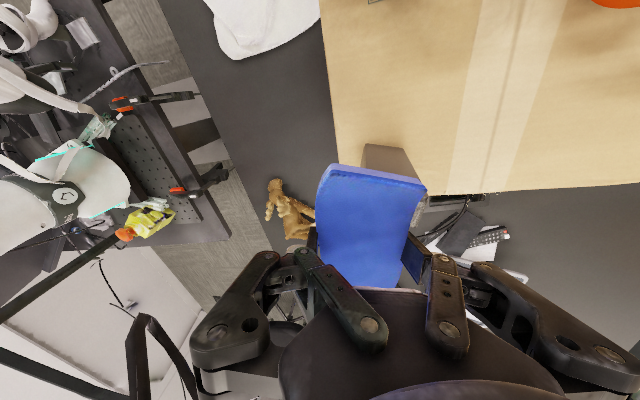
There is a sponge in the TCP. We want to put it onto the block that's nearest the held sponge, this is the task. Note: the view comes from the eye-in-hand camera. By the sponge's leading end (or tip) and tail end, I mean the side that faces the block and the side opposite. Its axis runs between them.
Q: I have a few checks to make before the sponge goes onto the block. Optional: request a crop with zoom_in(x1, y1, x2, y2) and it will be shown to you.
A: zoom_in(250, 110, 470, 330)
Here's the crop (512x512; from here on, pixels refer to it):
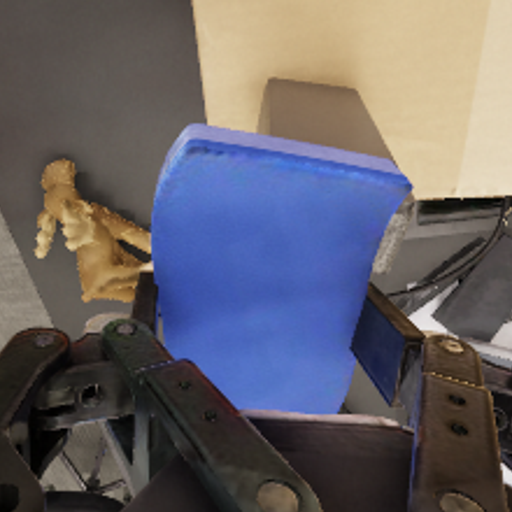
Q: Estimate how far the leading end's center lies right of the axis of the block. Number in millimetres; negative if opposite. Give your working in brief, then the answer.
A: Leading end at (251, 284), block at (331, 230)
Gap along the axis ≈ 11.9 mm
Pushed straight on, it lands at (252, 264)
Its miss has a component of 81.0 px left
Scale that way ≈ 2.84 px/mm
Offset = 81.0 / 2.84 = 28.5 mm
=> -28.5
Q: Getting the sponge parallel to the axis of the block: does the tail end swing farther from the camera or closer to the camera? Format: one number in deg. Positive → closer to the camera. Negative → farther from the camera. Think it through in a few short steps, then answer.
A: Leading end at (251, 284)
20 mm back along its center line: (259, 322)
If it were straight, that would be at (250, 324)
The difference has a component of 1.8 px closer to the camera
At about 2.32 px/mm, that's 1.8 / 2.32 = 0.8 mm
Its tail end leans asin(0.8 / 20) = 2° that way, so its leading end points farther from the camera
=> -2
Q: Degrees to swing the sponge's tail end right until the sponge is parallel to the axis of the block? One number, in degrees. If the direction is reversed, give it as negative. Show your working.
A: Leading end at (251, 284)
20 mm back along its center line: (259, 322)
If it were straight, that would be at (250, 324)
The difference has a component of 9.6 px right
At about 3.16 px/mm, that's 9.6 / 3.16 = 3.0 mm
Its tail end leans asin(3.0 / 20) = 9° that way, so its leading end points left
=> -9
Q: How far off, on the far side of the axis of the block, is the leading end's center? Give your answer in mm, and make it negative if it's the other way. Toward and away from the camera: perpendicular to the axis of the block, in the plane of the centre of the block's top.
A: 12.9
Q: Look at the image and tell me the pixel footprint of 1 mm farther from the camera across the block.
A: 2.4
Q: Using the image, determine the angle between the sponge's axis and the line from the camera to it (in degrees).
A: 37
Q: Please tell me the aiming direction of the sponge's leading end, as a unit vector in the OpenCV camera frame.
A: [0.04, -0.46, 0.89]
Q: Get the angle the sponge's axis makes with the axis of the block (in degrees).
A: 9
